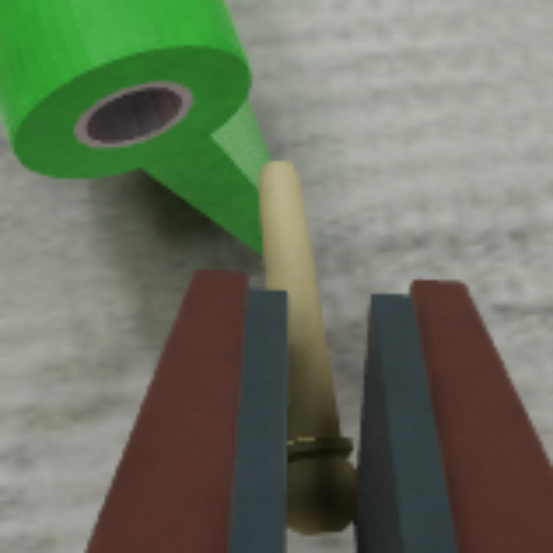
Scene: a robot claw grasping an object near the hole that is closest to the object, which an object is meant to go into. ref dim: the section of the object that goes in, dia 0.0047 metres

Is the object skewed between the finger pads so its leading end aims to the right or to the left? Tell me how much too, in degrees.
10 degrees left
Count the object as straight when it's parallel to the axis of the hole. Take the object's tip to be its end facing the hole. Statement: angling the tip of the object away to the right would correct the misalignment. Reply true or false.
false
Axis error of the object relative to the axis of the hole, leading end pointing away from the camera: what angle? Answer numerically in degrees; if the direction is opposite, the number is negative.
-6
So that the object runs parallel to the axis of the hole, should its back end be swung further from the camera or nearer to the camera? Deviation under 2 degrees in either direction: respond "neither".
nearer
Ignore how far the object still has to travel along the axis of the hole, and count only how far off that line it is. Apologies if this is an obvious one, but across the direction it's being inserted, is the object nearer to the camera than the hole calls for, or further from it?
further
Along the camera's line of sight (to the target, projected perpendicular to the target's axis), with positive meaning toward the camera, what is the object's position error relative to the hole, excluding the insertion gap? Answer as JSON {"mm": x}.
{"mm": -4.5}
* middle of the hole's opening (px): (134, 115)
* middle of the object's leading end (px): (277, 165)
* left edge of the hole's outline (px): (86, 133)
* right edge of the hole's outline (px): (182, 98)
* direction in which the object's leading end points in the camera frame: [-0.12, -0.97, 0.23]
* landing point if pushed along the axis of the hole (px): (251, 98)
